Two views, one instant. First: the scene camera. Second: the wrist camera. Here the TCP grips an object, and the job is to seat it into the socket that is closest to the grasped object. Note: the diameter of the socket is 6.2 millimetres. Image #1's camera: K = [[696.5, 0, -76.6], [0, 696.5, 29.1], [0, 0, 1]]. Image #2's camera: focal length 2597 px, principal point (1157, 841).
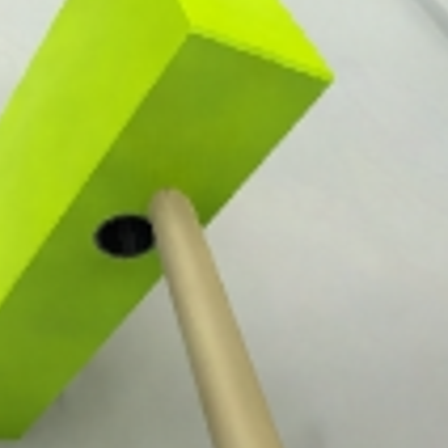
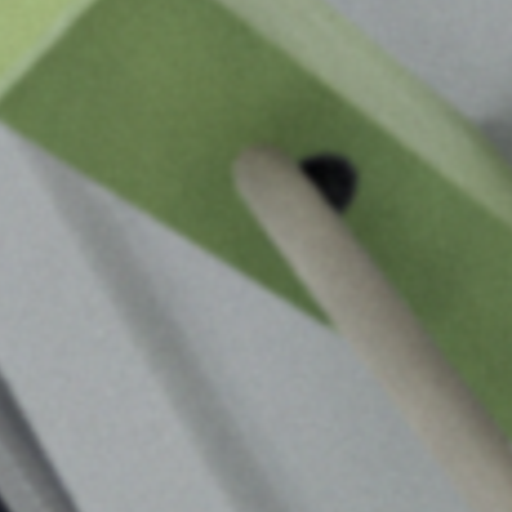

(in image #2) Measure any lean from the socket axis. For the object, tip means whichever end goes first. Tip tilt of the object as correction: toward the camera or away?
As correction, the tip should be tilted 1.9° toward the camera.
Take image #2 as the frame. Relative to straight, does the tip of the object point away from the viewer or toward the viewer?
away
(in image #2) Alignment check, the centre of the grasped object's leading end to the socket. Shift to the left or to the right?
Right
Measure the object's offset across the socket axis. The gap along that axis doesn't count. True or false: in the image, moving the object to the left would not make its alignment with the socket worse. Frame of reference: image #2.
False
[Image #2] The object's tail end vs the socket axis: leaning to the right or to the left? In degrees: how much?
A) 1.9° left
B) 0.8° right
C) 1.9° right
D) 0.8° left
A
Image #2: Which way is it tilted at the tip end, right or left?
right
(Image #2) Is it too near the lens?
Yes
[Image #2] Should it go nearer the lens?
No
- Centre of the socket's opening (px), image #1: (127, 236)
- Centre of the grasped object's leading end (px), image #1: (167, 199)
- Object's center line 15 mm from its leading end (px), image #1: (208, 326)
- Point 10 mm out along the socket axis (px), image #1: (146, 316)
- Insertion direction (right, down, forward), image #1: [0.06, -0.54, 0.84]
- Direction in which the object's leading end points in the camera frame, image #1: [0.07, -0.50, 0.86]
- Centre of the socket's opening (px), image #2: (313, 194)
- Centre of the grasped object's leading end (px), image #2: (255, 161)
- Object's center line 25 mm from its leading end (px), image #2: (433, 399)
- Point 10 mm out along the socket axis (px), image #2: (386, 282)
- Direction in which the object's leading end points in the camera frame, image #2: [-0.59, -0.72, 0.36]
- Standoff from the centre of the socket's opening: 0.15 cm
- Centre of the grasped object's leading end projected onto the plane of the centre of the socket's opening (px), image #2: (244, 148)
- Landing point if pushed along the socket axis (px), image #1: (163, 188)
